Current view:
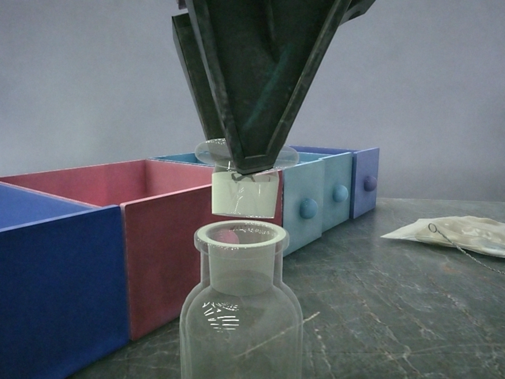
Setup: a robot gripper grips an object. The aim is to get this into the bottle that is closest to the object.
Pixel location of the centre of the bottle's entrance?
(241, 232)
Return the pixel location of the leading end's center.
(243, 215)
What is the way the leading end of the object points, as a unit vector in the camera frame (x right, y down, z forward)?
[-0.06, 0.99, -0.11]
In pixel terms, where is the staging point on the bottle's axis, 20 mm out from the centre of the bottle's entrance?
(241, 177)
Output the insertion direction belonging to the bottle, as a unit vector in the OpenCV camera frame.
[-0.01, 0.98, 0.20]
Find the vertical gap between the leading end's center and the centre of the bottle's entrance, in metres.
0.006
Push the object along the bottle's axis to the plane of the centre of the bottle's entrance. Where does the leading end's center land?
(243, 230)
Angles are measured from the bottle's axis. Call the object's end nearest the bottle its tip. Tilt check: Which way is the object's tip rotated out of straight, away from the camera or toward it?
The tip is rotated 18° toward the camera.
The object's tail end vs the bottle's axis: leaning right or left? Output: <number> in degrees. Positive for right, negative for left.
4
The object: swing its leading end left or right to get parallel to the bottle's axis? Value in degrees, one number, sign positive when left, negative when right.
-4
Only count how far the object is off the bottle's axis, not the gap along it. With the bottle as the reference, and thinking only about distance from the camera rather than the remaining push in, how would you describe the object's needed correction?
Closer to the camera
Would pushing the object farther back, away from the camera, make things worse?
Yes
